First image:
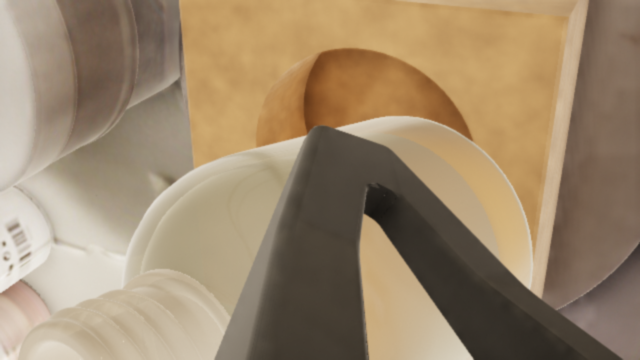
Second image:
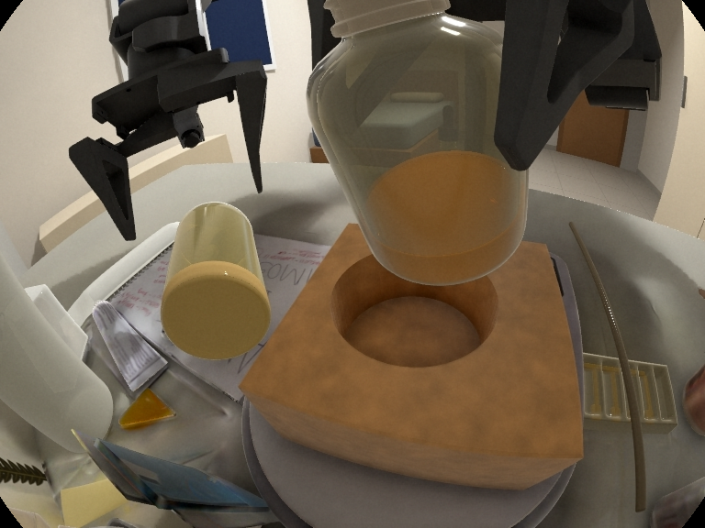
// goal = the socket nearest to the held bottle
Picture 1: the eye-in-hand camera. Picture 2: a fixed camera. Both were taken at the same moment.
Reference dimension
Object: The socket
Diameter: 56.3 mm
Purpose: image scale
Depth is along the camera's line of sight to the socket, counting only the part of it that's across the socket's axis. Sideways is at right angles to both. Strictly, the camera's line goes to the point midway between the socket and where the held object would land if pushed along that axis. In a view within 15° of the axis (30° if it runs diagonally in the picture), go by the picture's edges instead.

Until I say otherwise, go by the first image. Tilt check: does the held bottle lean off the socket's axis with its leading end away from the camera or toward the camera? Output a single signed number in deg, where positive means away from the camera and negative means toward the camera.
1
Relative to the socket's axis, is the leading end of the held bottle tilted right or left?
right
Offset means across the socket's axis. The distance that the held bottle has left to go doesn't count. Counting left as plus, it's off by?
-20 mm
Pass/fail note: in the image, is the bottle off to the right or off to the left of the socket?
Off to the right
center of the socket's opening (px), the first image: (360, 164)
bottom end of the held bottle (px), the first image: (416, 239)
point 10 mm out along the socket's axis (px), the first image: (344, 181)
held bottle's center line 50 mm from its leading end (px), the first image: (260, 320)
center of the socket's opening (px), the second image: (414, 294)
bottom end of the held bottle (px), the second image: (445, 224)
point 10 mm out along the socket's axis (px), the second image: (415, 270)
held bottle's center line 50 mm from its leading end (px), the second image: (412, 81)
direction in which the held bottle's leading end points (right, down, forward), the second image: [0.35, 0.63, 0.69]
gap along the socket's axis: 0.016 m
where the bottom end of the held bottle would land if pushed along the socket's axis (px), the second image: (442, 262)
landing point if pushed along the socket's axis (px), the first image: (437, 206)
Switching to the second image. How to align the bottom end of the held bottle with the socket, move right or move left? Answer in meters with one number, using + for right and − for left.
-0.009
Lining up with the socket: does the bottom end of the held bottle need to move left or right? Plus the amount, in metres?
left, 0.009 m
